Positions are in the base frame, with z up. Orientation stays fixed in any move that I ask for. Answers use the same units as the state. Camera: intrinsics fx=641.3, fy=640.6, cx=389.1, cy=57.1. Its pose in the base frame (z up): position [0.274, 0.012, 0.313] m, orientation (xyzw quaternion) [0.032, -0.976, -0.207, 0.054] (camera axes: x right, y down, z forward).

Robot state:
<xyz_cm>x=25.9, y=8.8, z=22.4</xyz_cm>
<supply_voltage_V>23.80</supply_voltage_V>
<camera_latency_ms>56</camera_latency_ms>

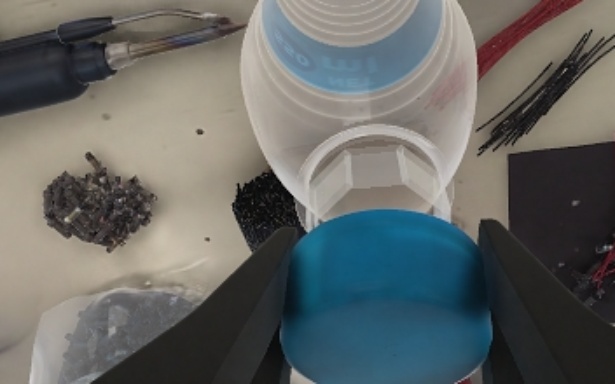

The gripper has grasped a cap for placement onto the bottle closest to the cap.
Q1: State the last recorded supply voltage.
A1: 23.80 V
